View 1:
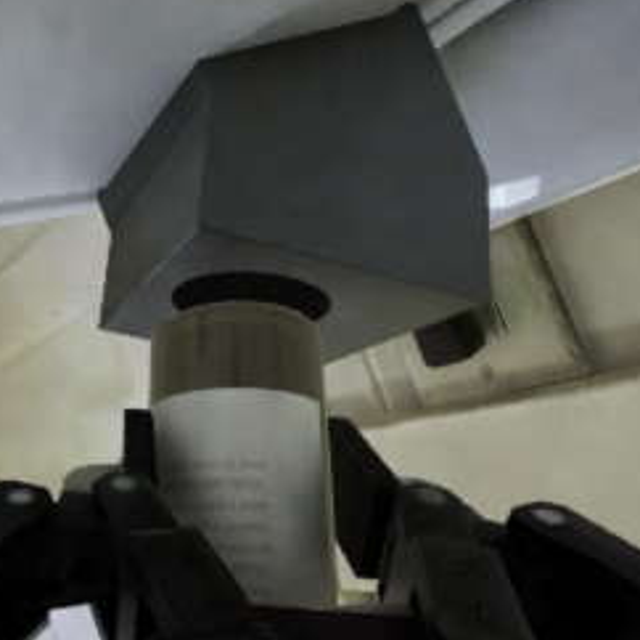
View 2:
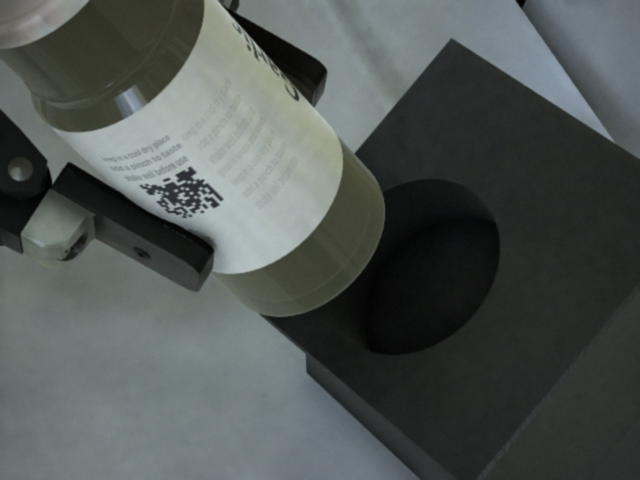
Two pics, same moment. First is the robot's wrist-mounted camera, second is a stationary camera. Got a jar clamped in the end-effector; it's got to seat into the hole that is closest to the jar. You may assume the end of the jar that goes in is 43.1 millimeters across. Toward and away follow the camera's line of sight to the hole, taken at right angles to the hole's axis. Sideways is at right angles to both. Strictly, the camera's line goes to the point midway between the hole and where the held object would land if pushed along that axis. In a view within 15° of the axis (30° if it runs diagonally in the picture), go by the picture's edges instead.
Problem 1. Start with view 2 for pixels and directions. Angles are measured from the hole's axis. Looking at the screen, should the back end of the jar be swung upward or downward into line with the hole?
downward
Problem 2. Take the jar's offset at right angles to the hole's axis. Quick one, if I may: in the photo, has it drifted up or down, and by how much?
Down, 12 mm
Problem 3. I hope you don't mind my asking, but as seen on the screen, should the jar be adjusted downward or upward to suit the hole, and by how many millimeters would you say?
Upward, 12 mm
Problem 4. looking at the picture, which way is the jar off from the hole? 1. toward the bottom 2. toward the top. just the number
1
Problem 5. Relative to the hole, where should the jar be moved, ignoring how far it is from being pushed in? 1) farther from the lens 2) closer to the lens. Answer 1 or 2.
2
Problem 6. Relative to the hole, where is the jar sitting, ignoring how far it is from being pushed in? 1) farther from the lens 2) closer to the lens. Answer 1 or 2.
1
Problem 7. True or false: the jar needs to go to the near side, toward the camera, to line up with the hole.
True
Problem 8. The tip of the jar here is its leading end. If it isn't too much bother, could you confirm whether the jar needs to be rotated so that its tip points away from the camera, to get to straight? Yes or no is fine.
Yes
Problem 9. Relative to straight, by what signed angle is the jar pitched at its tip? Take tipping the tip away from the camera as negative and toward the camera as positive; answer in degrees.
+6°
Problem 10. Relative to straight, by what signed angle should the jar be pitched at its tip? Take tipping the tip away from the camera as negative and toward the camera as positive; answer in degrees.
-6°
